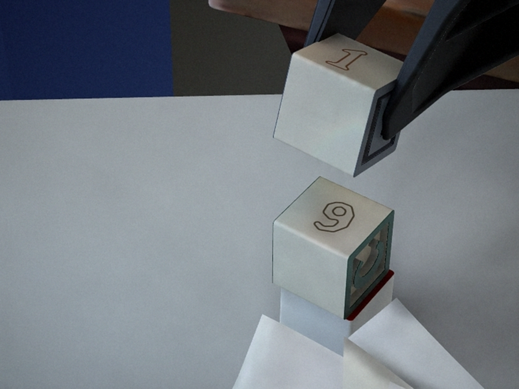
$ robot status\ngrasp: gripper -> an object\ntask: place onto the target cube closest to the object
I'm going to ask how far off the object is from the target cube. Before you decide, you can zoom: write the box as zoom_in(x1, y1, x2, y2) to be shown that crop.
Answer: zoom_in(200, 80, 470, 350)
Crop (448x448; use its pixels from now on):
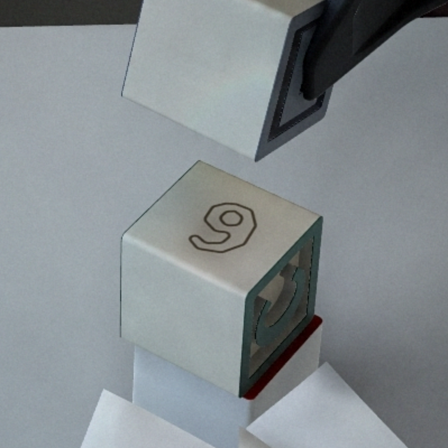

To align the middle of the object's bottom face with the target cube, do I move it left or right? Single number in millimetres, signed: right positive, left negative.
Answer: 1.3

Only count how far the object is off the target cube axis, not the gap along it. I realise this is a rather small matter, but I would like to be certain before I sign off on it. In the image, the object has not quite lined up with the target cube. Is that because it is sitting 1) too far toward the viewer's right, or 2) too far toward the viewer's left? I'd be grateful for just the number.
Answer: 2

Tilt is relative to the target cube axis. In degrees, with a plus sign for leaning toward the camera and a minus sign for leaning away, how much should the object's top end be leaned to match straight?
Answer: +13.0°

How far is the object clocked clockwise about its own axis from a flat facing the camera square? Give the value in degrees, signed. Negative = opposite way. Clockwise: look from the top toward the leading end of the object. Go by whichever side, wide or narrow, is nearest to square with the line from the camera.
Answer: 22.8

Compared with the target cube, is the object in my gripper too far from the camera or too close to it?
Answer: It's too far from the camera.

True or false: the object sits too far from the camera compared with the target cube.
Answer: True

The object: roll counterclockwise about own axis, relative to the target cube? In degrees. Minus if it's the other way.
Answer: 1.3

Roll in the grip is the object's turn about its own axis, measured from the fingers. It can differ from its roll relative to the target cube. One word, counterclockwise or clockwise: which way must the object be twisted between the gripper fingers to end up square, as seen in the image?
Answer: clockwise

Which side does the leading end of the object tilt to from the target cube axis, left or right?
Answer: left

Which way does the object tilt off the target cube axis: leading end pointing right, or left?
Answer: left
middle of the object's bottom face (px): (223, 108)
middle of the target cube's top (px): (222, 224)
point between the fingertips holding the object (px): (238, 47)
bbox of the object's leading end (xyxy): [119, 56, 325, 164]
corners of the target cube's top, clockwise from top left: (119, 234), (200, 157), (325, 214), (247, 296)
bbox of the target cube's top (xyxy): [119, 157, 325, 296]
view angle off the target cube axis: 47.7 degrees
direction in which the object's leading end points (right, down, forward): [-0.21, 0.85, 0.48]
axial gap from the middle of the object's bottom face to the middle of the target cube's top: 29.9 mm
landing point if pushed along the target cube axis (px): (216, 221)
